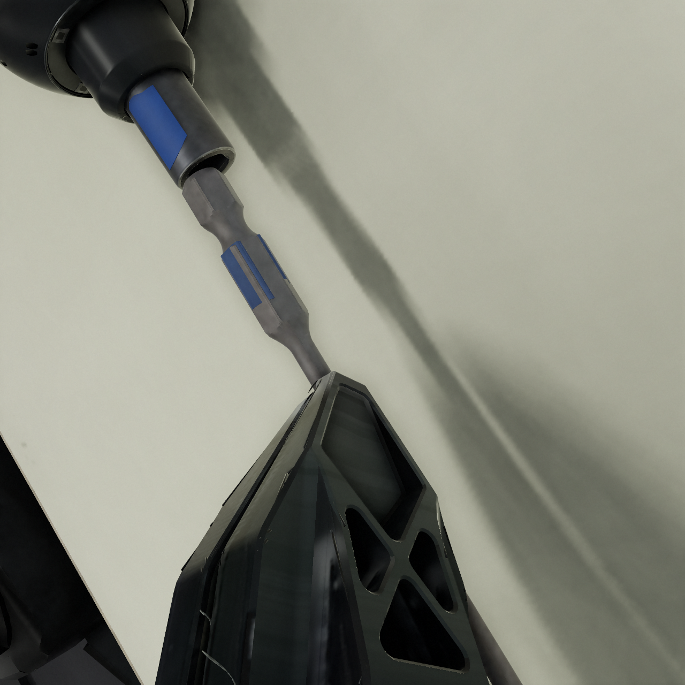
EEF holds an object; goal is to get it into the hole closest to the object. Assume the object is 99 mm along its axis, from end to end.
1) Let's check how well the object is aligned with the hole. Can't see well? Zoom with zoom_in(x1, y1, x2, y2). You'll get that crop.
zoom_in(80, 90, 360, 370)
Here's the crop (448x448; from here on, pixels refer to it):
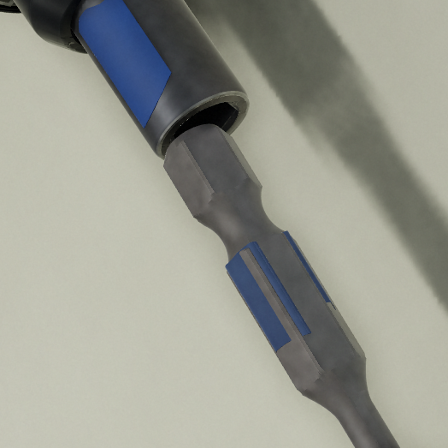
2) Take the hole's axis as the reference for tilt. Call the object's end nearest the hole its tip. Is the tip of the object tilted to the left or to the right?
The tip is tilted to the right.
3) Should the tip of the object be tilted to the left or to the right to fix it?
The tip should be tilted to the left.
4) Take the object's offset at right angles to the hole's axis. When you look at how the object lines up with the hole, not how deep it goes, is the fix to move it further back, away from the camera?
Yes
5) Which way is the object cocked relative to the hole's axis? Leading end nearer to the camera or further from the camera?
further
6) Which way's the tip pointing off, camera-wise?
Away from the camera.
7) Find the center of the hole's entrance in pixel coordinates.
[205, 128]
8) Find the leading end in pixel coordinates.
[192, 142]
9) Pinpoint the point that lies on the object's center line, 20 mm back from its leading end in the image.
[302, 323]
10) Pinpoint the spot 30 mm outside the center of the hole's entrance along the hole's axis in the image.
[383, 391]
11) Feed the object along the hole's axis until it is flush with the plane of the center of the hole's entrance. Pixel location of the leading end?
[185, 132]
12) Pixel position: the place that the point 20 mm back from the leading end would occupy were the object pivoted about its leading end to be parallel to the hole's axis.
[312, 319]
